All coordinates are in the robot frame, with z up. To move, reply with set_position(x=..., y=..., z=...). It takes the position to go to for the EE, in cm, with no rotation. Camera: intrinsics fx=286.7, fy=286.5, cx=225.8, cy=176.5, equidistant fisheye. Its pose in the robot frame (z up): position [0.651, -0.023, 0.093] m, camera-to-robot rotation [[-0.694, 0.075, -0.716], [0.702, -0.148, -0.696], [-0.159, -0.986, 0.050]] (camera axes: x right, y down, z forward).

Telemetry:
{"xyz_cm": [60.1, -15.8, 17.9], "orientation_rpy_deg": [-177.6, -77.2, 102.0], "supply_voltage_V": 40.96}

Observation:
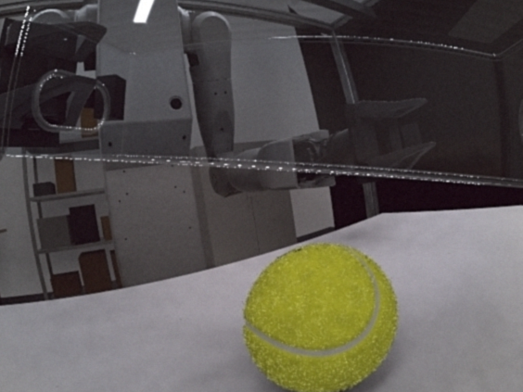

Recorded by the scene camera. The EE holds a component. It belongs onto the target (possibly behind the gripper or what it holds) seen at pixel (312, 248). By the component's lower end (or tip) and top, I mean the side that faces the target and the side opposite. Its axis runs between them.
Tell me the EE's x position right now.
60.1

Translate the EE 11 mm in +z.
set_position(x=60.1, y=-15.8, z=19.0)

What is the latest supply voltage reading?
40.96 V
